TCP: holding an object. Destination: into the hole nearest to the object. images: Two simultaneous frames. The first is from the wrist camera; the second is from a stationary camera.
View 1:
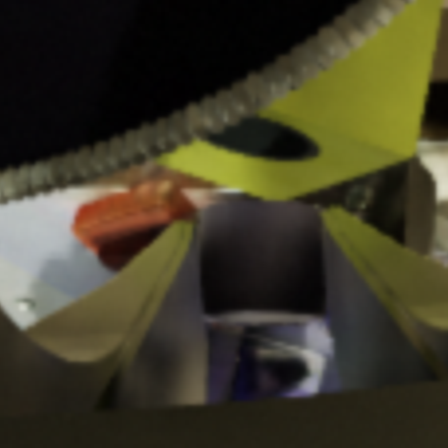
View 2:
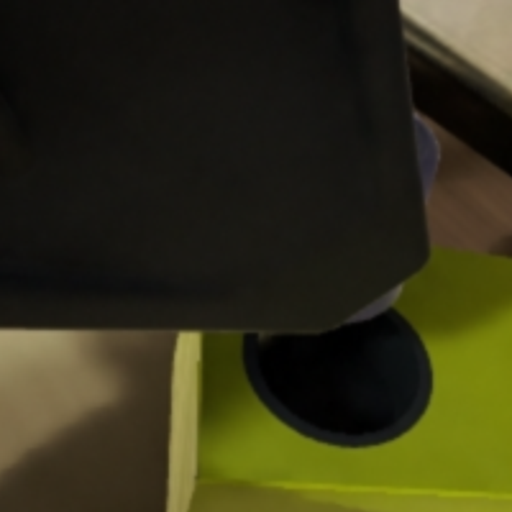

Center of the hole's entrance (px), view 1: [247, 135]
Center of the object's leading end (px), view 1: [263, 213]
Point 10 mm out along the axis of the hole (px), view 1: [231, 200]
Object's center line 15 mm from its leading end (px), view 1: [261, 319]
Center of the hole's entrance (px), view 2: [340, 360]
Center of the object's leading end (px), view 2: [314, 263]
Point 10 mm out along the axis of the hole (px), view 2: [367, 305]
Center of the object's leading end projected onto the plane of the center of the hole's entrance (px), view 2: [288, 332]
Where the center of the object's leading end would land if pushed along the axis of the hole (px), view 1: [281, 135]
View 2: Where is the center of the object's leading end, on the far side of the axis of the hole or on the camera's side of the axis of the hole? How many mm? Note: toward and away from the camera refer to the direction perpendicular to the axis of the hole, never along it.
Far side, 0.7 mm
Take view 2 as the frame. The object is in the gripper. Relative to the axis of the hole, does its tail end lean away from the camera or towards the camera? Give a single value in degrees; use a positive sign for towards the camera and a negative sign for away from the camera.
-9
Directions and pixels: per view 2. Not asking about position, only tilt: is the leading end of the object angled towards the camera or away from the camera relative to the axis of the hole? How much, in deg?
Towards, 9 degrees
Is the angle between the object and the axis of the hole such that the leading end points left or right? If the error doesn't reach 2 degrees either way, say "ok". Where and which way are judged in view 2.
Right
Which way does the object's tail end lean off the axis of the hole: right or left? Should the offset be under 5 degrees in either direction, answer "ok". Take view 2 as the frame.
Left
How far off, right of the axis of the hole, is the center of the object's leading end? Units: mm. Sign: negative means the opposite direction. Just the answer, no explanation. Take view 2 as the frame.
-6.5
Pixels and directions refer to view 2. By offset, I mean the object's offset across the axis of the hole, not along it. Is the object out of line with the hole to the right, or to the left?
left
